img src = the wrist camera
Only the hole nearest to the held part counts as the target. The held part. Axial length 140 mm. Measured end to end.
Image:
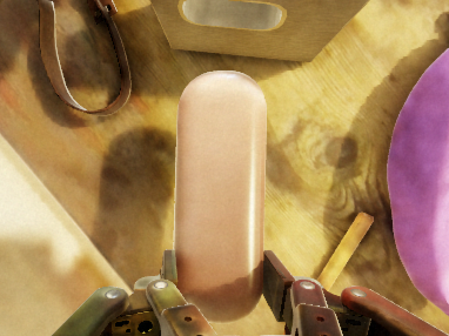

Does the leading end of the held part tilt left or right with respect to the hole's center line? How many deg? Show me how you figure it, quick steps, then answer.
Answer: Leading end at [222, 76]
50 mm back along its center line: [219, 162]
If it were straight, that would be at [209, 164]
The difference has a component of 9.5 px right
At about 1.69 px/mm, that's 9.5 / 1.69 = 5.6 mm
Its tail end leans asin(5.6 / 50) = 6° that way, so its leading end points left
=> left, 6°
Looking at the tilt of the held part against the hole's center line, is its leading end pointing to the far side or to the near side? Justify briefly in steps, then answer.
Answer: If it were straight, the held part would be seen about 77° from end-on
It's seen about 62° from end-on
Its tail end leans 77 - 62 = 15° to the near side, so its leading end points to the far side
=> far side
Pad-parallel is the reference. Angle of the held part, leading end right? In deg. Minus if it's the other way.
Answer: 1
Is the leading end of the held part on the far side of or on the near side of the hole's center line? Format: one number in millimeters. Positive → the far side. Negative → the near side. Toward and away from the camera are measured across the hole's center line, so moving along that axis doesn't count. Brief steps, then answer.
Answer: Leading end at [222, 76], hole at [231, 15]
Gap along the axis ≈ 32.3 mm
Pushed straight in, it lands at [231, 13]
Its miss has a component of 1.5 px to the near side
Scale that way ≈ 0.82 px/mm
Offset = 1.5 / 0.82 = 1.8 mm
=> -1.8
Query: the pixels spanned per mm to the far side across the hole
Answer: 0.8
